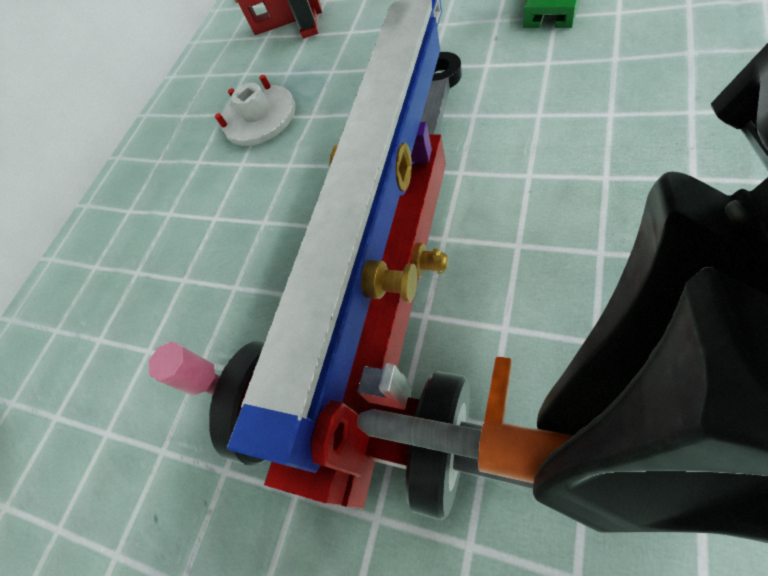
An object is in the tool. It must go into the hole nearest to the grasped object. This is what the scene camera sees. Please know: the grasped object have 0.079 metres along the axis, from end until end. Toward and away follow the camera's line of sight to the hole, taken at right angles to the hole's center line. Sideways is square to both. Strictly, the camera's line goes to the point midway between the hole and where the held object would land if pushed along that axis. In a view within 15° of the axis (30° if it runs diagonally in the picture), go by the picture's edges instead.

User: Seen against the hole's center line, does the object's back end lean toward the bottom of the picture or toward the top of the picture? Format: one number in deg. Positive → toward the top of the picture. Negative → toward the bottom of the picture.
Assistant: 0.9
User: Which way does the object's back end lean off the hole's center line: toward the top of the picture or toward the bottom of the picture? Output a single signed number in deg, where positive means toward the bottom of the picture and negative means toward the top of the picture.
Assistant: -0.9
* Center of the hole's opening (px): [340, 436]
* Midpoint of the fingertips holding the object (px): [571, 469]
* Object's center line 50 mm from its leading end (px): [529, 454]
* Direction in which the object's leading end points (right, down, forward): [-0.94, -0.08, 0.34]
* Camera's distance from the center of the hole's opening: 14.6 cm
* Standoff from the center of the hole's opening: 5.5 mm
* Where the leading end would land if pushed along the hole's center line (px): [343, 416]
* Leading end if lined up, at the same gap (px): [357, 440]
